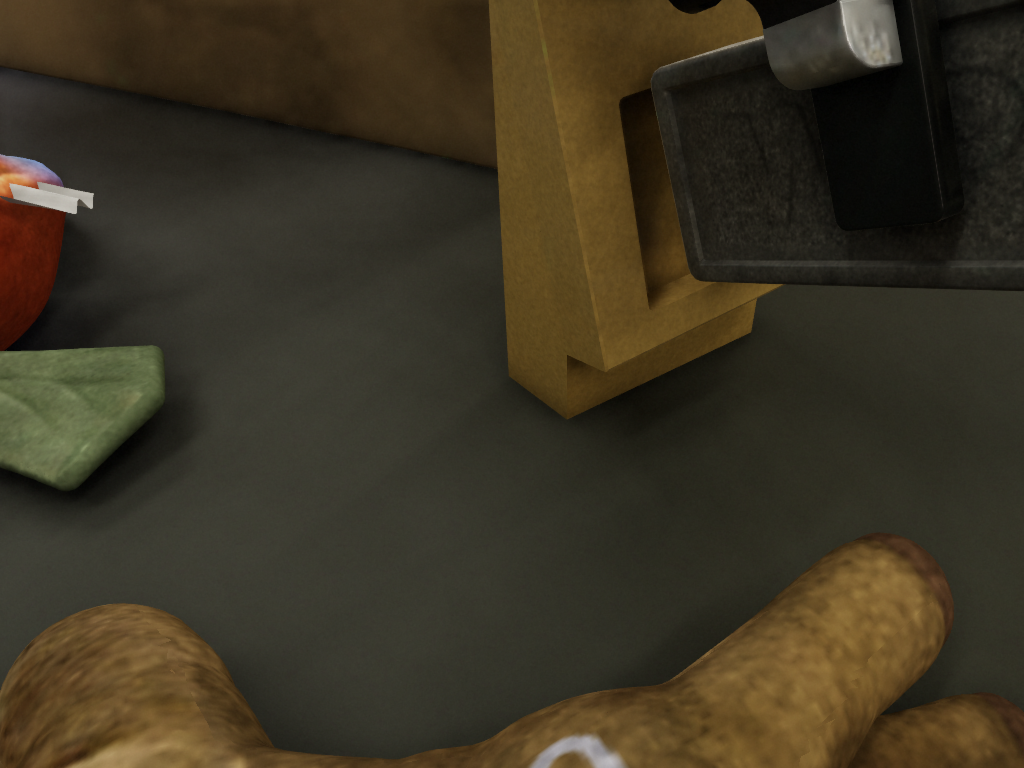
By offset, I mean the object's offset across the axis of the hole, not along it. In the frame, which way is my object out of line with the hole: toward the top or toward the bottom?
top
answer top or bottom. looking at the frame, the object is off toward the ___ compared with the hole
top
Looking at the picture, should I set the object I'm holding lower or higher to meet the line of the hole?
lower
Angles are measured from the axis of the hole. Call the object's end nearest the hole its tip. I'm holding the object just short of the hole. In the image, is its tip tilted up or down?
Down
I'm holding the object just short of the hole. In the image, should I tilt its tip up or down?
Up
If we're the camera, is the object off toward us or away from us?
toward us
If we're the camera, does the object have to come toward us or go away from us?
away from us
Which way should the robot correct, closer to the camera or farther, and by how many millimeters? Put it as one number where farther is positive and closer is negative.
+1.3 mm
